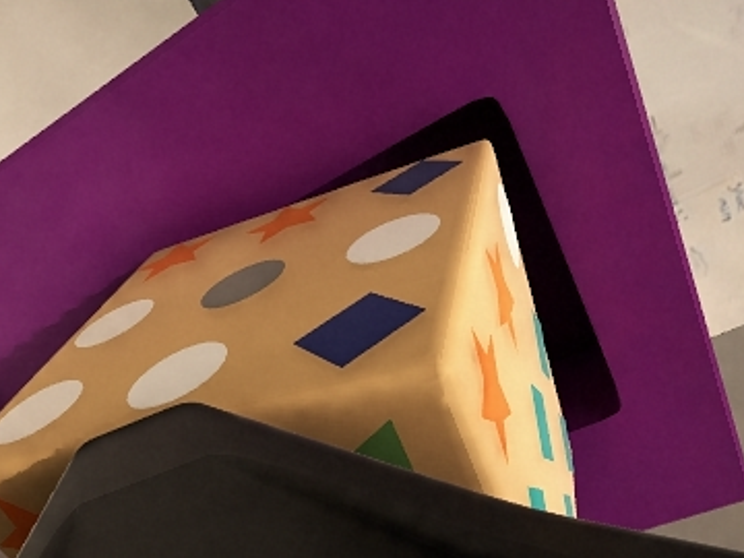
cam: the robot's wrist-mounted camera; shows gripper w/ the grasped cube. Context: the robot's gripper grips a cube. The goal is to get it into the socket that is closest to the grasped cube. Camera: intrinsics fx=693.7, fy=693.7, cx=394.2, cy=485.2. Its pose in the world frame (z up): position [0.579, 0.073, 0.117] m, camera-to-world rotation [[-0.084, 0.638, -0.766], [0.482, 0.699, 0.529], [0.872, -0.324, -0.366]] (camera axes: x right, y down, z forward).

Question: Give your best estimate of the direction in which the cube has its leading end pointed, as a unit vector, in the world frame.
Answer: [-1.00, -0.02, 0.08]
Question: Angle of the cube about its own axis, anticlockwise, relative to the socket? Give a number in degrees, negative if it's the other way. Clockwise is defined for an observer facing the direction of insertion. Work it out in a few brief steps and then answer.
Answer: Across its leading end, its midline runs from (236, 390) to (536, 314)
Matched to the socket, that would run from (247, 407) to (529, 292)
So it's rolled about 8° clockwise
Final answer: -8
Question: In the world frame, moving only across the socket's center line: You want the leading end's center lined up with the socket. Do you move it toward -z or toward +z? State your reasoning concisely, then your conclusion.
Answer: Move to the right ≈ 5.2 mm, along [-0.03, 0.58, 0.81]
Move further from the camera ≈ -0.5 mm, along [-0.04, 0.81, -0.58]
z: 5.2 × 0.81 + -0.5 × -0.58 = 4.5 mm
Final answer: +z
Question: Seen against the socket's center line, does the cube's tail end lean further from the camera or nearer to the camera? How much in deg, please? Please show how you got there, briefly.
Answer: If it were straight, the cube would be seen about 32° from end-on
It's seen about 34° from end-on
Its tail end leans 34 - 32 = 2° further from the camera, so its leading end points nearer to the camera
Final answer: 2 degrees further
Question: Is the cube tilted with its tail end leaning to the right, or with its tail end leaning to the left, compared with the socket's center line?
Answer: left
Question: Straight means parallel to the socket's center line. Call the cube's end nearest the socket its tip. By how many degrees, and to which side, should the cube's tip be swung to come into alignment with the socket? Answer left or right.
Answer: 5 degrees, left
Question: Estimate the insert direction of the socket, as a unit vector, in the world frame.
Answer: [-1.00, -0.05, 0.00]
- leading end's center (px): (374, 355)
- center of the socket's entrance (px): (404, 348)
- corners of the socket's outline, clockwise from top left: (159, 278), (496, 85), (626, 412), (347, 513)
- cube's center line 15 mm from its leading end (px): (358, 406)
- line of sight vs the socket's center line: 31 degrees
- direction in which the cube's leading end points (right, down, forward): [0.14, -0.67, 0.72]
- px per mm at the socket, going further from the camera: 4.9
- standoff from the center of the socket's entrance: 2.7 mm
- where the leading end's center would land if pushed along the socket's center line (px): (375, 347)
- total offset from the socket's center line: 5.2 mm
